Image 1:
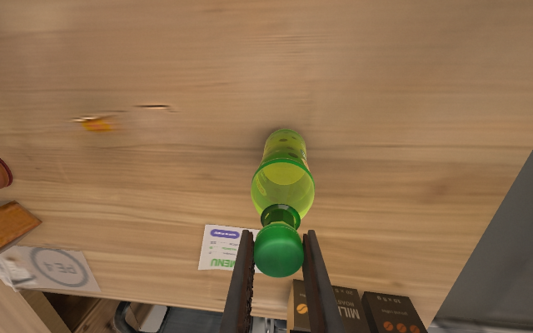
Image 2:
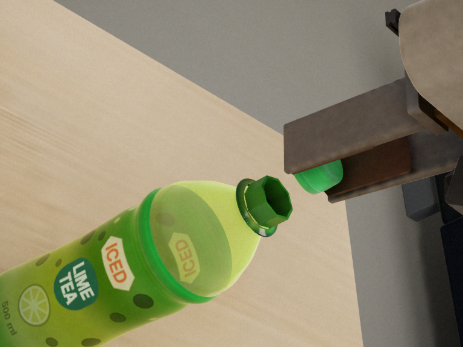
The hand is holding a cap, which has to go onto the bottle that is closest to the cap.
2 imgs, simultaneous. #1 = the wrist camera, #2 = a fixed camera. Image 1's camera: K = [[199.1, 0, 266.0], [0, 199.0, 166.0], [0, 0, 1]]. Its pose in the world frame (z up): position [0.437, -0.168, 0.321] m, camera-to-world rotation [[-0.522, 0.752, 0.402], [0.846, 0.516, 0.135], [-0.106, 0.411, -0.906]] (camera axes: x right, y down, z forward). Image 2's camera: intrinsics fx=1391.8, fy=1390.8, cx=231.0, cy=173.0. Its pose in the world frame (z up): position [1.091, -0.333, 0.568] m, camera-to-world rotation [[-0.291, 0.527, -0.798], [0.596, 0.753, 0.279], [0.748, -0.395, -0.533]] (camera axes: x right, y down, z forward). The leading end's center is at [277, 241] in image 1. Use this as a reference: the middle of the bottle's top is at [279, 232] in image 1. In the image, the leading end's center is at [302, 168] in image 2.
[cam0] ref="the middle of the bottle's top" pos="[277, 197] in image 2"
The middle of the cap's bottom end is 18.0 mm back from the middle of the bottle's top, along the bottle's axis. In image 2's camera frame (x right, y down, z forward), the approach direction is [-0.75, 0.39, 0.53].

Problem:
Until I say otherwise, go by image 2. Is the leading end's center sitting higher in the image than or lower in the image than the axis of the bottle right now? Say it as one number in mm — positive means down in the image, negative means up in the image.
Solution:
-7.1
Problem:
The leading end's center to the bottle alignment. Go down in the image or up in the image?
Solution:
down
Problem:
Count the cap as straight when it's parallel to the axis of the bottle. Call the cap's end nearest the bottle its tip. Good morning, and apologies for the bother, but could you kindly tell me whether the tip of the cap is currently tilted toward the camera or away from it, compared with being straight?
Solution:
Toward
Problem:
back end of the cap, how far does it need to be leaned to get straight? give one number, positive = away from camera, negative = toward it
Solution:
-7.1°
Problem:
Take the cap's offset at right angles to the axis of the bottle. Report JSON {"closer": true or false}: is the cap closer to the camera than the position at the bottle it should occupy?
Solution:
{"closer": false}
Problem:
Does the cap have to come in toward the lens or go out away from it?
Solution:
in
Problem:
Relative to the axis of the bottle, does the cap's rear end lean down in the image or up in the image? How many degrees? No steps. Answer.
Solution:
up, 0.8°
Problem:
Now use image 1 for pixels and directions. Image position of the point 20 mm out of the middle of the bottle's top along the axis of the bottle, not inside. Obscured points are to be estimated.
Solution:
[278, 254]
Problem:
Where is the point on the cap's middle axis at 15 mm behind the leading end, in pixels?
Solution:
[278, 259]
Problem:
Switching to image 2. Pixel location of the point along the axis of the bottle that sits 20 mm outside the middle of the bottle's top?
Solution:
[308, 181]
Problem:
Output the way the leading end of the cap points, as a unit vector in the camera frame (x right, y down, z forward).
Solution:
[-0.80, 0.43, 0.42]
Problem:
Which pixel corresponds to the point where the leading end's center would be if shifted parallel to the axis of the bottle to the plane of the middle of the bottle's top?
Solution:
[275, 182]
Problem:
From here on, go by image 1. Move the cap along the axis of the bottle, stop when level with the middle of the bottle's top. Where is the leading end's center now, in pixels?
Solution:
[279, 223]
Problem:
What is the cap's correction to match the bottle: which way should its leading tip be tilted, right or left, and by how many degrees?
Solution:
Right, 5.0 degrees
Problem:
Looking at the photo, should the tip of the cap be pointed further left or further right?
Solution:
It should be pointed further right.
